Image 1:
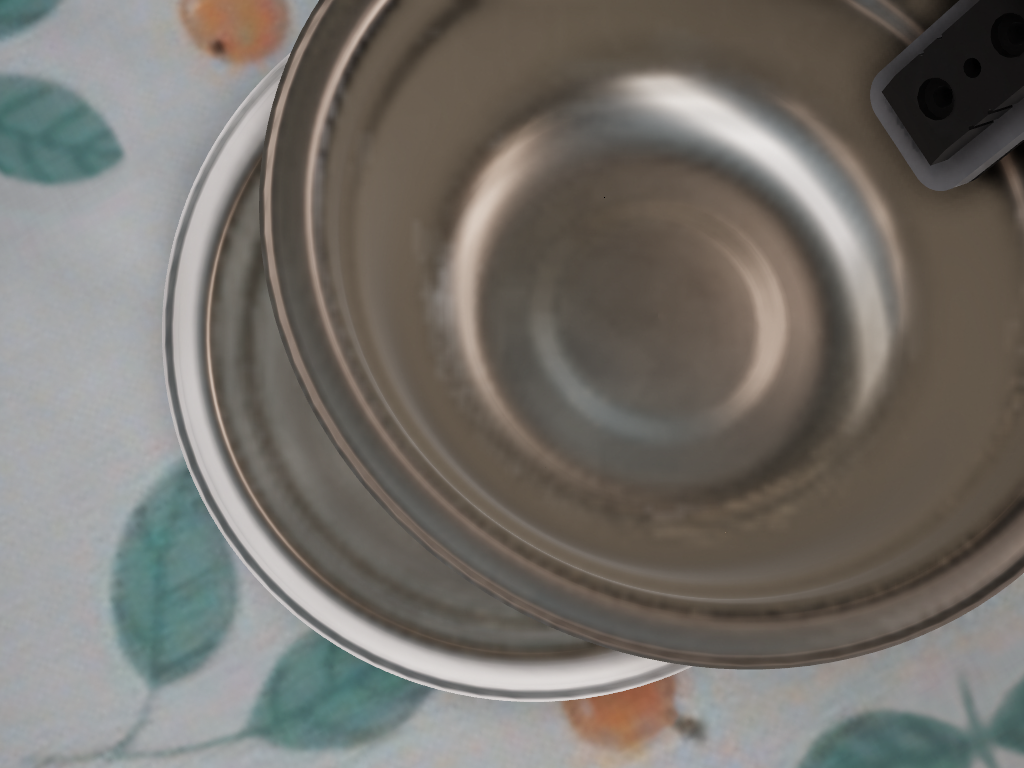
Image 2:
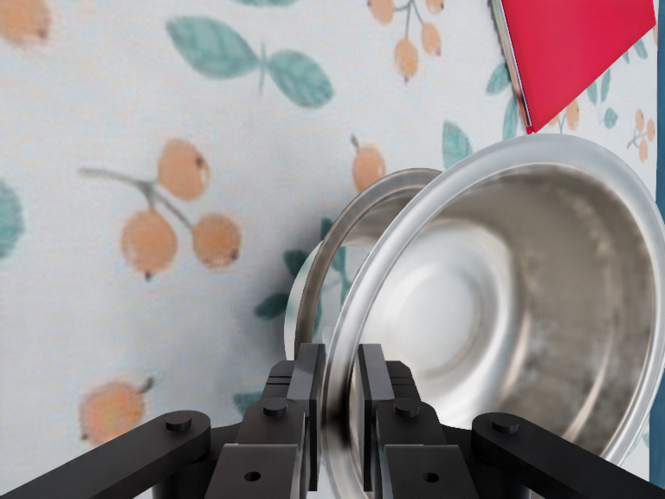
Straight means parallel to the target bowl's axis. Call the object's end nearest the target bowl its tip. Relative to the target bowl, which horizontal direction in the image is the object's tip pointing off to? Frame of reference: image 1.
Left

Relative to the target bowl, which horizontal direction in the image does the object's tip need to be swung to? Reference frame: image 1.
Right

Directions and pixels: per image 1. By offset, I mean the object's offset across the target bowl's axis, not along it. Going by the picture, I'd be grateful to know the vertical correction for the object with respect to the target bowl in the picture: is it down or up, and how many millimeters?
Up, 0.9 mm

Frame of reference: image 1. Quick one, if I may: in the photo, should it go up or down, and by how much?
Up, 0.9 mm

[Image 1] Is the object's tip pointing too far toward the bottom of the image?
Yes

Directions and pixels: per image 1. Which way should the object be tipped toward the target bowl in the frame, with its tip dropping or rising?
rising

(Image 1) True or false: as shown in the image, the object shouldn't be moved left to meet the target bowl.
False

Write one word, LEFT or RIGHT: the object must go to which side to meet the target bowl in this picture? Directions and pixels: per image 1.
LEFT
